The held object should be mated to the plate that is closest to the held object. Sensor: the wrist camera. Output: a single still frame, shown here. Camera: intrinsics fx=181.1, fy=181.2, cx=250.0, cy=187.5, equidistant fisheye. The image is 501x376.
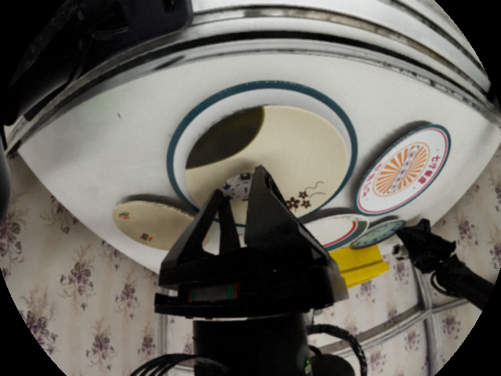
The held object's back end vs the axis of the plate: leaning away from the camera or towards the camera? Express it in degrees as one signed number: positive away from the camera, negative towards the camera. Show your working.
Leading end at (245, 186)
10 mm back along its center line: (247, 197)
If it were straight, that would be at (245, 196)
The difference has a component of 1.2 px away from the camera
At about 0.76 px/mm, that's 1.2 / 0.76 = 1.6 mm
Its back end leans asin(1.6 / 10) = 9° that way, so its leading end points towards the camera
Final answer: 9

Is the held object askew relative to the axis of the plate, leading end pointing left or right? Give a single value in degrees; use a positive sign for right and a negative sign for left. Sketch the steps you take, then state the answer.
Leading end at (245, 186)
10 mm back along its center line: (247, 197)
If it were straight, that would be at (245, 196)
The difference has a component of 1.2 px right
At about 1.23 px/mm, that's 1.2 / 1.23 = 1.0 mm
Its back end leans asin(1.0 / 10) = 6° that way, so its leading end points left
Final answer: -6

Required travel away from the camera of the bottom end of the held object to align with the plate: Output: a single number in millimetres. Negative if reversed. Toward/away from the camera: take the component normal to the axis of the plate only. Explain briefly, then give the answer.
Leading end at (245, 186), plate at (270, 184)
Gap along the axis ≈ 9.2 mm
Pushed straight in, it lands at (244, 178)
Its miss has a component of 8.6 px towards the camera
Scale that way ≈ 0.74 px/mm
Offset = 8.6 / 0.74 = 11.6 mm
Final answer: 11.6

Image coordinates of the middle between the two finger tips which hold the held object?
(240, 183)

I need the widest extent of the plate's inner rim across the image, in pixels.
159

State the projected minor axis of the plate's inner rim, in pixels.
112

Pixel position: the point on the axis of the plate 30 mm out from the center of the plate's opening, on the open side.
(275, 211)

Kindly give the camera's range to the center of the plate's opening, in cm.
16.7 cm

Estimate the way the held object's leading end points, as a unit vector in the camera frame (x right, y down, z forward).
[-0.18, -0.84, 0.51]

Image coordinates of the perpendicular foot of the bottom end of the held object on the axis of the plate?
(271, 191)
